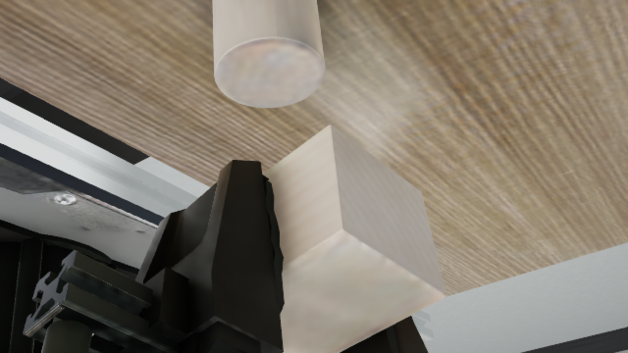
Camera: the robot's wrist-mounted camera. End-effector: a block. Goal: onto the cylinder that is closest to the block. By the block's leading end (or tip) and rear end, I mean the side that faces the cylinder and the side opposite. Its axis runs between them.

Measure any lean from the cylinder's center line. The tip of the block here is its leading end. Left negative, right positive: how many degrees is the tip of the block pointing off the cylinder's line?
3.0°
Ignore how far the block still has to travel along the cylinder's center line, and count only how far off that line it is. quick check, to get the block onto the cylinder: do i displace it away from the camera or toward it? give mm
toward the camera, 3.8 mm
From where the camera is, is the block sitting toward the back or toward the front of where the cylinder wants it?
back
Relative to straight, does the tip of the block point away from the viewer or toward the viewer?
away
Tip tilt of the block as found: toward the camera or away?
As found, the tip is tilted 14.9° away from the camera.
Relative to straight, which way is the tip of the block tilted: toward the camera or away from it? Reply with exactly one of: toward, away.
away
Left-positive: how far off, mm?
0.7 mm
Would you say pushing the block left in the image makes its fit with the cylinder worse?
Yes
